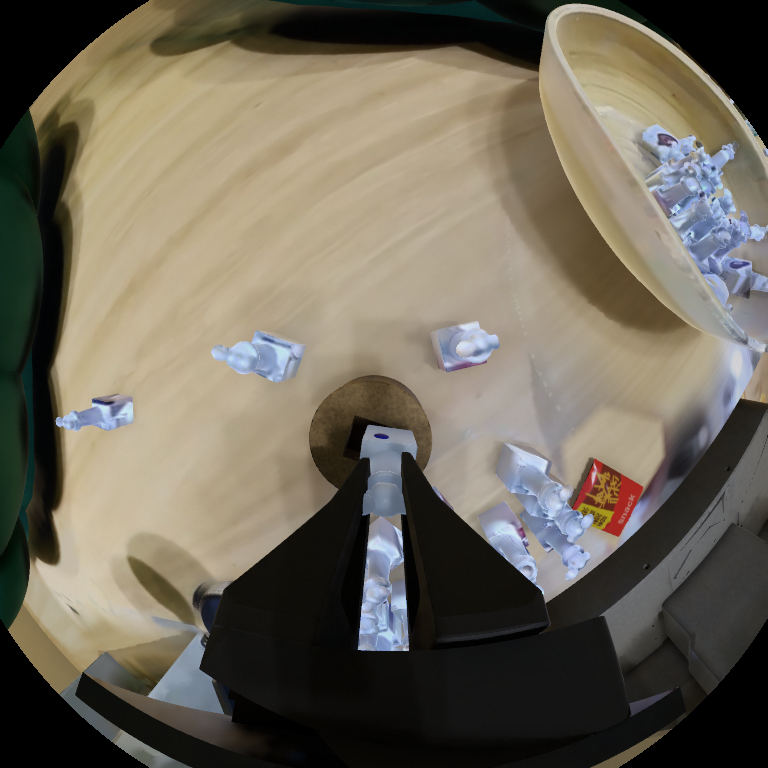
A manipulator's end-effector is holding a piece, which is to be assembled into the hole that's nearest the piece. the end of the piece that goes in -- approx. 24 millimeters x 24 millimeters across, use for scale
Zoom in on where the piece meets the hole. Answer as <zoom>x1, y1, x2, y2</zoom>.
<zoom>300, 430, 480, 610</zoom>
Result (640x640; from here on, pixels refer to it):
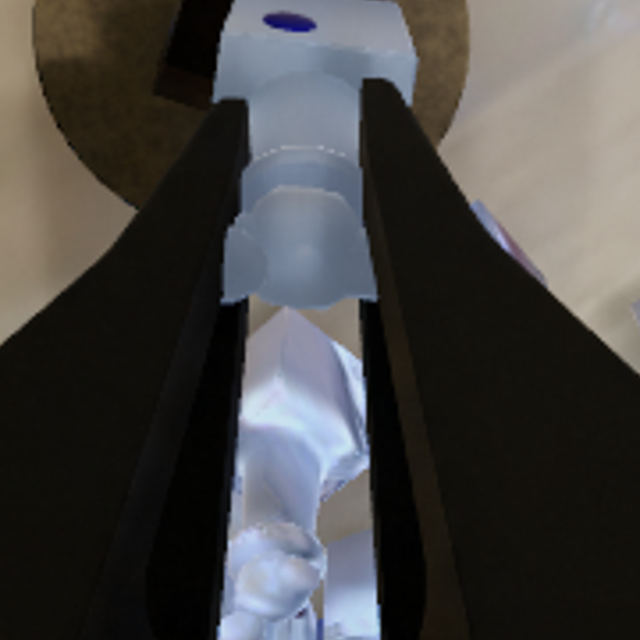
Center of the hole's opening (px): (247, 46)
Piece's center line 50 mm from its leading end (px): (304, 185)
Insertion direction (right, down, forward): [0.03, -0.10, 0.99]
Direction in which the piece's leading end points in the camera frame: [0.02, -0.05, 1.00]
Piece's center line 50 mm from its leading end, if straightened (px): (298, 208)
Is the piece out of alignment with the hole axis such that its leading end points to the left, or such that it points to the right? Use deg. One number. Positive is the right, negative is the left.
0
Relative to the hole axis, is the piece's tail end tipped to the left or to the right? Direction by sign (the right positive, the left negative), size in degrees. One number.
0
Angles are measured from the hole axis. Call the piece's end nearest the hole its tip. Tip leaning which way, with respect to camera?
Away from the camera.
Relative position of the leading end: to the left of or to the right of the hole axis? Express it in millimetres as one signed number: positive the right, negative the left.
9.7
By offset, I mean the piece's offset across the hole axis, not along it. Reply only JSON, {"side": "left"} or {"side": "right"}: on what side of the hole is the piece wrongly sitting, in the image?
{"side": "right"}
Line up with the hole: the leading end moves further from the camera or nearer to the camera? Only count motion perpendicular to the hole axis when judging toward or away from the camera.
Nearer
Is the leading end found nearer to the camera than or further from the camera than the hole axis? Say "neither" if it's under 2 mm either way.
neither
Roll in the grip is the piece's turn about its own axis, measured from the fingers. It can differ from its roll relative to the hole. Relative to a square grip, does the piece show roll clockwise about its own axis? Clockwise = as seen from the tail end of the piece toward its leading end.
Yes
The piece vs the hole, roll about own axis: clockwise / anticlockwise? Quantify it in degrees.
Anticlockwise, 10 degrees
